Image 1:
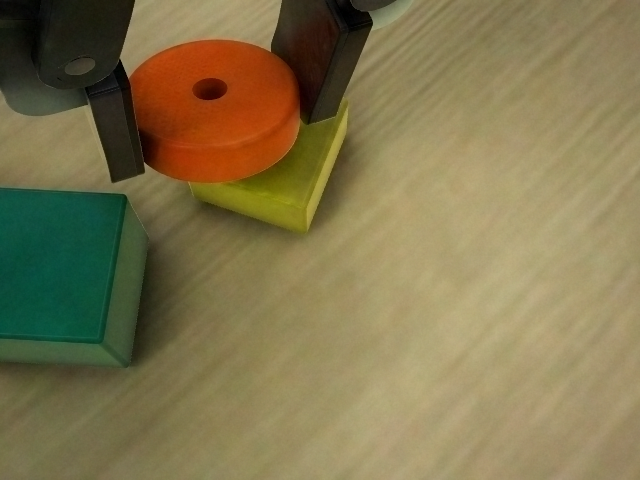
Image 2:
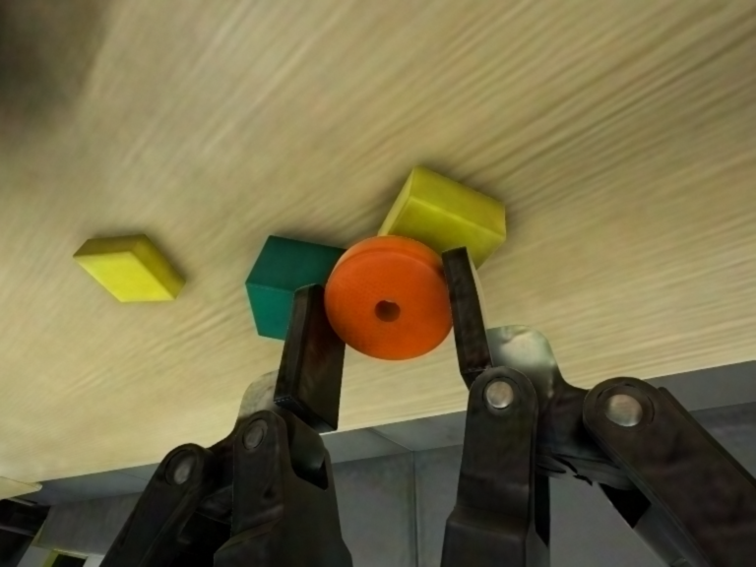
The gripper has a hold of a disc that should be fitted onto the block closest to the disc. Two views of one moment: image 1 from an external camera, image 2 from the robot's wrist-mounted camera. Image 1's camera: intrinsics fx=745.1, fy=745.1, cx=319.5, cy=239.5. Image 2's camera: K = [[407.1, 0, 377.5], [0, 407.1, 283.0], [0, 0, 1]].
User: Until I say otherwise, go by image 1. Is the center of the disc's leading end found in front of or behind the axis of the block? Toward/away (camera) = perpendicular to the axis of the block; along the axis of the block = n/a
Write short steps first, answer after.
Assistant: Image 1: leading end at (215, 126), block at (267, 132)
Image 2: leading end at (392, 291), block at (433, 253)
Let g be the gap along the axis, d the offset away from image 1's camera, and s the offset to the right in image 1
s ≈ -11.4 mm
In image 1 it looks 2.6 mm out along the axis: 0.5 g + 0.86 d + 0.05 s = 2.6
In image 2 it looks 12.4 mm out along the axis: 0.7 g - 0.7 d - 0.1 s = 12.4
Solving: g = 12.5 mm, d = -3.6 mm
So: in front
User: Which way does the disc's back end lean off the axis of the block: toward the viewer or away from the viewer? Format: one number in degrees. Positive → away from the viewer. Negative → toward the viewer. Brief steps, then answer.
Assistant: Leading end at (215, 126)
10 mm back along its center line: (210, 89)
If it were straight, that would be at (209, 101)
The difference has a component of 13.1 px away from the viewer
At about 4.11 px/mm, that's 13.1 / 4.11 = 3.2 mm
Its back end leans asin(3.2 / 10) = 19° that way, so its leading end points toward the viewer
So: 19
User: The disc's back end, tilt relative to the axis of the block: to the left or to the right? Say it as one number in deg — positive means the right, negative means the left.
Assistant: 4
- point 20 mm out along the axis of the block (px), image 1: (261, 84)
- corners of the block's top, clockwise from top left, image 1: (232, 61), (350, 97), (305, 209), (180, 168)
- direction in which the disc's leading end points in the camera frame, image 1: [-0.01, 0.65, 0.76]
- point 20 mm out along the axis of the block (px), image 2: (427, 305)
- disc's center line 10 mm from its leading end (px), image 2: (388, 310)
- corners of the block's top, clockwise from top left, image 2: (409, 196), (508, 239), (452, 299), (368, 266)
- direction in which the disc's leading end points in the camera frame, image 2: [0.14, -0.50, 0.86]
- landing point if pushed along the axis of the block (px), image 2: (398, 261)
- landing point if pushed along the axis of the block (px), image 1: (222, 153)
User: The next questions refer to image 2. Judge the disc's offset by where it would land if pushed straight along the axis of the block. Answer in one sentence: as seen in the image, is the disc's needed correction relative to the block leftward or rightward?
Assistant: Its needed correction is rightward.
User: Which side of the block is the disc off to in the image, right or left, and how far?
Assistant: Left, 10.5 mm
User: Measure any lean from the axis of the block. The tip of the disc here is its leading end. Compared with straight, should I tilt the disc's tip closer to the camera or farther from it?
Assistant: Closer to the camera.
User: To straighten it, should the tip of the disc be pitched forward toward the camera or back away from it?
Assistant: The tip should be pitched forward toward the camera.
